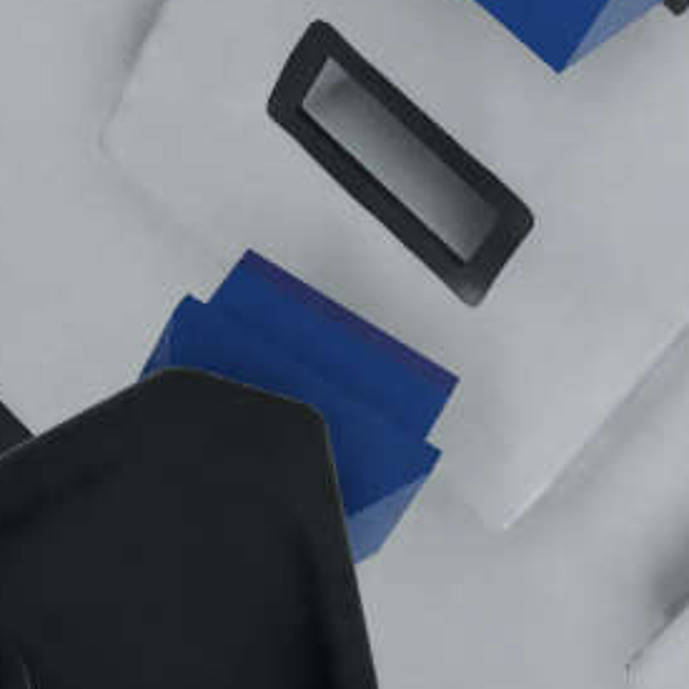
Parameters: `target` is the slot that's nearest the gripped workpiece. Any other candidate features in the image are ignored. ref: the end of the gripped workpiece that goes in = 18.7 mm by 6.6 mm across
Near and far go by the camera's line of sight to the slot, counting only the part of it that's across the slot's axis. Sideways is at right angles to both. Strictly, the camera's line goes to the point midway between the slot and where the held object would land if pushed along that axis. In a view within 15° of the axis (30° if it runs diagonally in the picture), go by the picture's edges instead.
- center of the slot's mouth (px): (394, 161)
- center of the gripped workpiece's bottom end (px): (336, 341)
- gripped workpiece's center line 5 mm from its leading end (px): (312, 377)
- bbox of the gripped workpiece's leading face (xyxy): [217, 246, 460, 434]
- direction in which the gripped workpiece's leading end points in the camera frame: [0.41, -0.46, 0.79]
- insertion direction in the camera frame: [0.64, -0.40, 0.66]
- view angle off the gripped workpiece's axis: 40°
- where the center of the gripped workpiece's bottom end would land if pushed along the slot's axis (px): (459, 246)
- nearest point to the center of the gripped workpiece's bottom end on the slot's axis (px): (268, 250)
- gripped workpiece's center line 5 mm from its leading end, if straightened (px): (296, 371)
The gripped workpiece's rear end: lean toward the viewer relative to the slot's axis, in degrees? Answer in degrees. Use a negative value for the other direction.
+11
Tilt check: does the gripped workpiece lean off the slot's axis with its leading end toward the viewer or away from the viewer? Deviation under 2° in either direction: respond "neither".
away
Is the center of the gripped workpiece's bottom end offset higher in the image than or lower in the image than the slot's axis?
lower
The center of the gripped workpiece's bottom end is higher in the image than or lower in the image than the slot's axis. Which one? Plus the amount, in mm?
9 mm lower
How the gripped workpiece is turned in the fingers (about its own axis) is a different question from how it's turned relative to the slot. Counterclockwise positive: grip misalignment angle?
+6°
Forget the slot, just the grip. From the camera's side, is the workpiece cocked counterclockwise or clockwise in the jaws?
counterclockwise
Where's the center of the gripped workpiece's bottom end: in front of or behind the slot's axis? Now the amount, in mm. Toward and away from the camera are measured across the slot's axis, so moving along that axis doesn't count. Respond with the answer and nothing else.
0 mm
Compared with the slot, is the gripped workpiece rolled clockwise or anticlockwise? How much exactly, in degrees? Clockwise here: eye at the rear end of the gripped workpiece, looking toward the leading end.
4° anticlockwise
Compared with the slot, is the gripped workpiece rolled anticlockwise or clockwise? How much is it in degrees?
4° anticlockwise
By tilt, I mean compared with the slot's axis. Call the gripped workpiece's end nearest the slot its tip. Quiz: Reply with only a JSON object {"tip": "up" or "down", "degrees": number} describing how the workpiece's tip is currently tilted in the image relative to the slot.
{"tip": "up", "degrees": 12}
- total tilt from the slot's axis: 16°
